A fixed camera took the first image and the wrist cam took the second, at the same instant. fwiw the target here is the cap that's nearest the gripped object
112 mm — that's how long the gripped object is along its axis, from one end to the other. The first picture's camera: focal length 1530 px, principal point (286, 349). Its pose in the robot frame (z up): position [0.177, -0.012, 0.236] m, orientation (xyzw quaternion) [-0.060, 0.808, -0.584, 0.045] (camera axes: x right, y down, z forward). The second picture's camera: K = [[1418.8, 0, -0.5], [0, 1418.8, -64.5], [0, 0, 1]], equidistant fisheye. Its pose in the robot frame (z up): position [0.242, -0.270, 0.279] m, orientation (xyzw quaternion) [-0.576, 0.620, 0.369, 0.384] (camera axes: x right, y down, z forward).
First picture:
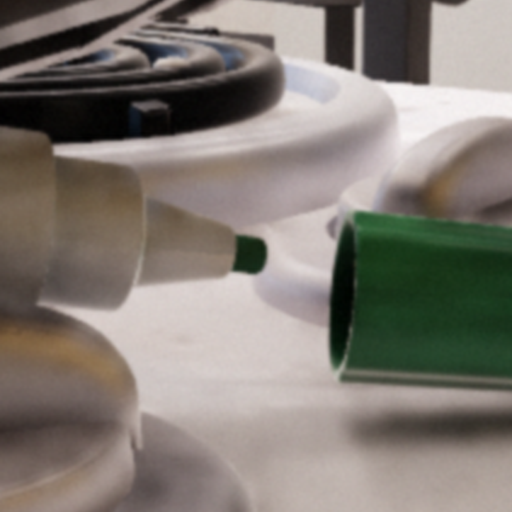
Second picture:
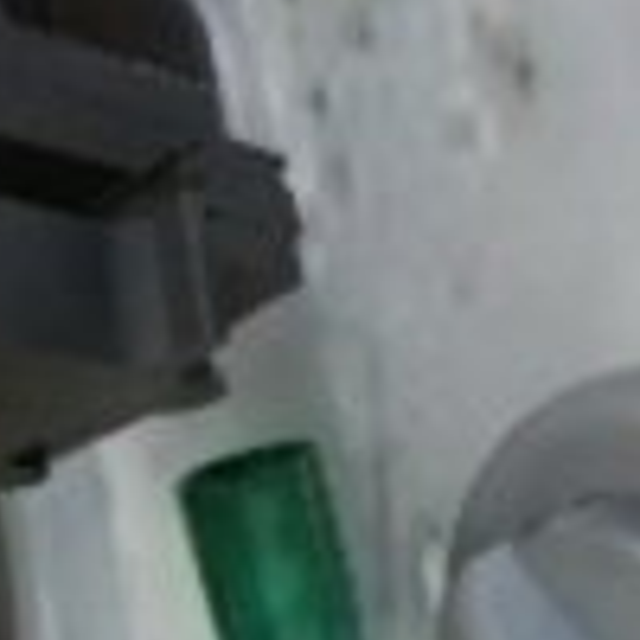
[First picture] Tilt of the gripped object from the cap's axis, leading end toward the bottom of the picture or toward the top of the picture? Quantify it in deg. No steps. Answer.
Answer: 2° down
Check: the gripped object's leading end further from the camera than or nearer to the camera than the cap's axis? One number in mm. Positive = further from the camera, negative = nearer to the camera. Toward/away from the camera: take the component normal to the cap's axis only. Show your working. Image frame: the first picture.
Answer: The first picture: leading end at (263, 256), cap at (341, 295)
The second picture: leading end at (216, 401), cap at (249, 462)
Let g be the gap along the axis, d the offset away from the first picture's camera, and s the offset downward in the first picture
s ≈ -3.1 mm
In the first picture it looks 7.8 mm out along the axis: 0.99 g + 0.15 d = 7.8
In the second picture it looks -1.7 mm across the axis (right is positive): 0.74 d + 0.68 s = -1.7
Solving: g = 7.8 mm, d = 0.6 mm
So: +0.6
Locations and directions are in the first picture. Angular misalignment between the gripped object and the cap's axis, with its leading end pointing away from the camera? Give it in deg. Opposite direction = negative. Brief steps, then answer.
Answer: If it were straight, the gripped object would be seen about 84° from end-on
It's seen about 70° from end-on
Its tail end leans 84 - 70 = 14° nearer to the camera, so its leading end points further from the camera
So: +14
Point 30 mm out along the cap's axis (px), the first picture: (24, 270)
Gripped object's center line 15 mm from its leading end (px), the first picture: (110, 237)
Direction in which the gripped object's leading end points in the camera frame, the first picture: [0.93, 0.09, 0.36]
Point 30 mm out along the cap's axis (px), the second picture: (179, 192)
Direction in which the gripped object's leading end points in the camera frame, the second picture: [0.41, 0.84, -0.36]
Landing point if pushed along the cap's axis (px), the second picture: (234, 471)
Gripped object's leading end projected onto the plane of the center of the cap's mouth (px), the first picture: (343, 263)
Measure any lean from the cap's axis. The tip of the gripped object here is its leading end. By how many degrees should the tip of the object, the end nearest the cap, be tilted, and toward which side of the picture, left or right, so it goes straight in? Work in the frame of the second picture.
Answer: 12° to the left
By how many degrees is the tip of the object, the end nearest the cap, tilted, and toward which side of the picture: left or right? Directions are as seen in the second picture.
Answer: 12° to the right
